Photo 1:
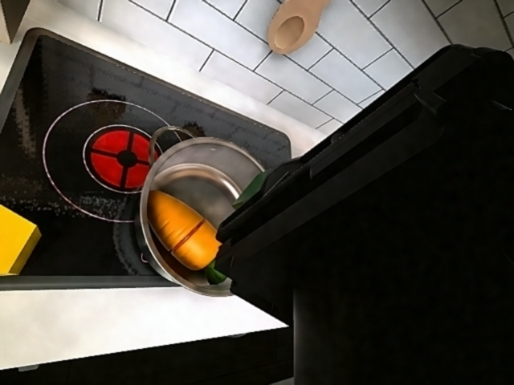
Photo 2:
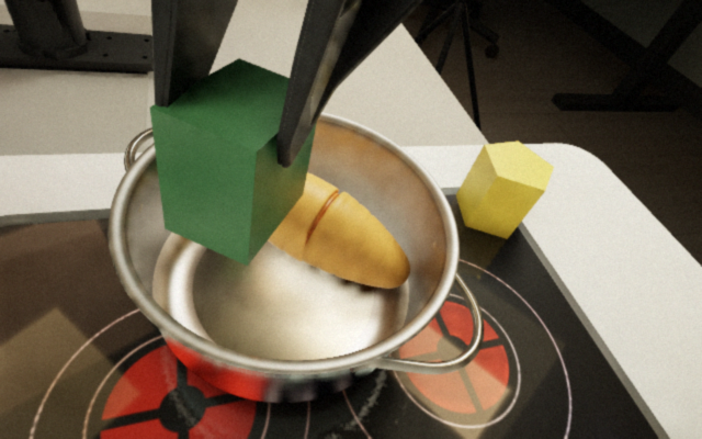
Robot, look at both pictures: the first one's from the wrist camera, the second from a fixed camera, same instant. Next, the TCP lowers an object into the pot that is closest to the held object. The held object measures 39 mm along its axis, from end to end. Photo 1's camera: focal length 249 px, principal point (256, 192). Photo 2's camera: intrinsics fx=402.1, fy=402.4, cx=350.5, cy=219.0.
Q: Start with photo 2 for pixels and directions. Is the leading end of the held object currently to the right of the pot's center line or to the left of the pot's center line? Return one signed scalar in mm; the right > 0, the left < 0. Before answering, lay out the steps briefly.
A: Leading end at (240, 209), pot at (299, 204)
Gap along the axis ≈ 9.3 mm
Pushed straight in, it lands at (240, 228)
Its miss has a component of 56.3 px to the left
Scale that way ≈ 2.92 px/mm
Offset = 56.3 / 2.92 = 19.3 mm
=> -19.3

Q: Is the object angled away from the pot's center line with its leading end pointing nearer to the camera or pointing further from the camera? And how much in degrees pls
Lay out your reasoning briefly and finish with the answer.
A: If it were straight, the object would be seen about 42° from end-on
It's seen about 47° from end-on
Its rear end leans 47 - 42 = 5° further from the camera, so its leading end points nearer to the camera
=> nearer, 5°

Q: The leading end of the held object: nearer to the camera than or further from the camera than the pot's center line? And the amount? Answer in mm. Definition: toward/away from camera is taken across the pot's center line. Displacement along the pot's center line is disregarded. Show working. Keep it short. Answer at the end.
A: Photo 2: leading end at (240, 209), pot at (299, 204)
Photo 1: leading end at (255, 201), pot at (226, 210)
Let g be the gap along the axis, d the offset away from photo 2's camera, and s the offset to the right in photo 2
s ≈ -19.2 mm
In photo 2 it looks -4.6 mm out along the axis: 0.68 g + 0.73 d + 0.07 s = -4.6
In photo 1 it looks 24.5 mm out along the axis: 0.54 g - 0.55 d - 0.64 s = 24.5
Solving: g = 9.3 mm, d = -13.1 mm
=> nearer, 13.1 mm

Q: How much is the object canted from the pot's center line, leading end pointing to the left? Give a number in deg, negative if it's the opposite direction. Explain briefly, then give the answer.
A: Leading end at (240, 209)
30 mm back along its center line: (244, 128)
If it were straight, that would be at (240, 133)
The difference has a component of 3.9 px to the right
At about 3.93 px/mm, that's 3.9 / 3.93 = 1.0 mm
Its rear end leans asin(1.0 / 30) = 2° that way, so its leading end points to the left
=> 2

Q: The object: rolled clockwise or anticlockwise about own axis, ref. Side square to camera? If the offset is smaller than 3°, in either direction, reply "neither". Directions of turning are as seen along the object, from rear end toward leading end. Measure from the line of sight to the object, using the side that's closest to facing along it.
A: clockwise
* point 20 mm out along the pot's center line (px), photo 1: (240, 204)
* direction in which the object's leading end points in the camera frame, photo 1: [-0.55, 0.20, 0.81]
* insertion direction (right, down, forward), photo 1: [-0.59, 0.27, 0.76]
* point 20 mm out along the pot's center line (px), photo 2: (305, 163)
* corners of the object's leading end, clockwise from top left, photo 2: (164, 228), (235, 165), (303, 194), (247, 266)
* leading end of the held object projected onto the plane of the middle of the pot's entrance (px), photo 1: (249, 204)
